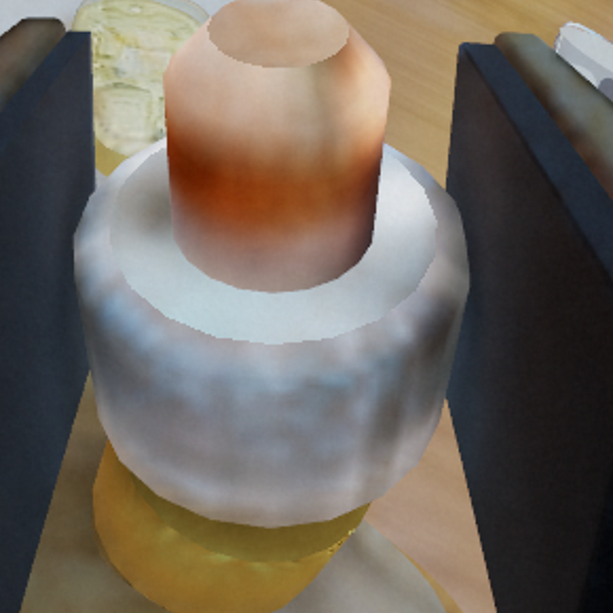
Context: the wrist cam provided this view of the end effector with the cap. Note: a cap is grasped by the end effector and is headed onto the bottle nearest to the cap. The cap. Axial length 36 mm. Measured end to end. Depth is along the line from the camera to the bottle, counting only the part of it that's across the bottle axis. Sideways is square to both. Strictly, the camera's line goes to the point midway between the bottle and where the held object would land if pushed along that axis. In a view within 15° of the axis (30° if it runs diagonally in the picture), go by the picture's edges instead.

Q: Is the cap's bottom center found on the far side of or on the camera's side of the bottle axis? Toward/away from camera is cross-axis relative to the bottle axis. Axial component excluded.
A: far side
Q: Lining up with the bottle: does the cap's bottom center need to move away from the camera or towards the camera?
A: towards
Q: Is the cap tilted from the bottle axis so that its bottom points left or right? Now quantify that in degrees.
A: right, 16°
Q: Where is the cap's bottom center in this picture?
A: [269, 377]
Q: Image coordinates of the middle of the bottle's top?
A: [252, 437]
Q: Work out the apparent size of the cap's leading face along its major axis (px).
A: 346 px
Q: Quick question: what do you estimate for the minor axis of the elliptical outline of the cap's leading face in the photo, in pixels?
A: 269 px
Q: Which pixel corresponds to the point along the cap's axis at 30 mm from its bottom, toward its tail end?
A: [276, 103]
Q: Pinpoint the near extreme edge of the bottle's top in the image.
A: [195, 545]
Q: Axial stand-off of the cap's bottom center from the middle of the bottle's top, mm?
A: 5 mm
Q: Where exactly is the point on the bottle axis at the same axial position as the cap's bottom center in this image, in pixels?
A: [269, 406]
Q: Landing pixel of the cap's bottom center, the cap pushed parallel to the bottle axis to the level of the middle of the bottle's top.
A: [253, 409]
